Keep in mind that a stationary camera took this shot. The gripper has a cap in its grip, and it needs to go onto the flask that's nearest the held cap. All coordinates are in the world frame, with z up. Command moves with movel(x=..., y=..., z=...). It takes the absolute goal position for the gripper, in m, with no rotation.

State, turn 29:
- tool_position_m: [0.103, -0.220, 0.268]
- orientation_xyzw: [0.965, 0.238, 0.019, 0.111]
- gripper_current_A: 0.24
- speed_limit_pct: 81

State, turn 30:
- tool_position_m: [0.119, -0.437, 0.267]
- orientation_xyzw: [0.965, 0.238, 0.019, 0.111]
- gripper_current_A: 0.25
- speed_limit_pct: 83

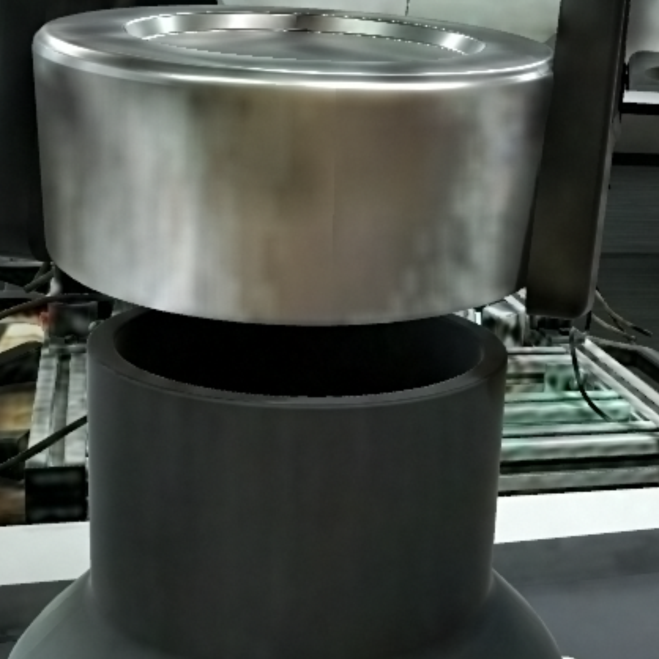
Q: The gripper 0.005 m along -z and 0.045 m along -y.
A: movel(x=0.119, y=-0.482, z=0.262)
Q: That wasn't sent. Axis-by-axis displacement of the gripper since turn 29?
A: [0.016, -0.217, -0.001]
